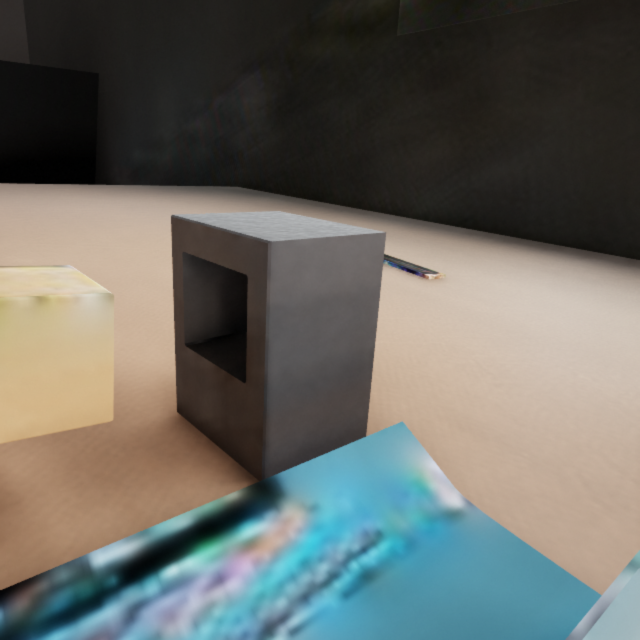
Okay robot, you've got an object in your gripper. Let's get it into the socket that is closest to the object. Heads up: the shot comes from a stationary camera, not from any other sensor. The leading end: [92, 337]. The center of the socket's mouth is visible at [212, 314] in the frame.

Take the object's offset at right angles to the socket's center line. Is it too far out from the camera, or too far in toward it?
Too far in toward the camera, 1.1 mm.

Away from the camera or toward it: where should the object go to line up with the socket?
Away from it

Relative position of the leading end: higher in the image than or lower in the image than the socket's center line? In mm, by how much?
0.5 mm lower

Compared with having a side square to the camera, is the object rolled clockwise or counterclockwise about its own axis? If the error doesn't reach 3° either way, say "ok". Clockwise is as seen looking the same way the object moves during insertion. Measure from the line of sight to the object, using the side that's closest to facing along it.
Clockwise

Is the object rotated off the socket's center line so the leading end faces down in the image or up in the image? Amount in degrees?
5° down

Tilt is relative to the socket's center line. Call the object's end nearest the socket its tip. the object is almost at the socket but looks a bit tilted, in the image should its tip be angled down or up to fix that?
its tip should be angled up.

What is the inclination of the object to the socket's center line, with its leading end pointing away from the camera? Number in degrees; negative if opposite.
0

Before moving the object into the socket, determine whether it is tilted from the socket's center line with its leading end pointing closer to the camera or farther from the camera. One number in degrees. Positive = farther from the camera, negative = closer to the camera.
0

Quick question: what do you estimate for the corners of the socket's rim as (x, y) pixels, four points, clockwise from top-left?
[182, 251], [247, 275], [246, 384], [184, 345]

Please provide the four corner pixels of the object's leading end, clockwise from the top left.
[71, 264], [118, 293], [116, 421], [73, 372]

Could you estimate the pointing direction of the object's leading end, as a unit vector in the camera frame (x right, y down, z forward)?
[0.76, -0.08, 0.64]

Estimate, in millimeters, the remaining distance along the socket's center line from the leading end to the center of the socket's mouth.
32.4 mm

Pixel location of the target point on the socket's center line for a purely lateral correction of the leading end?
[90, 336]

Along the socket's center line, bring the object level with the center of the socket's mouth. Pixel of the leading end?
[214, 315]
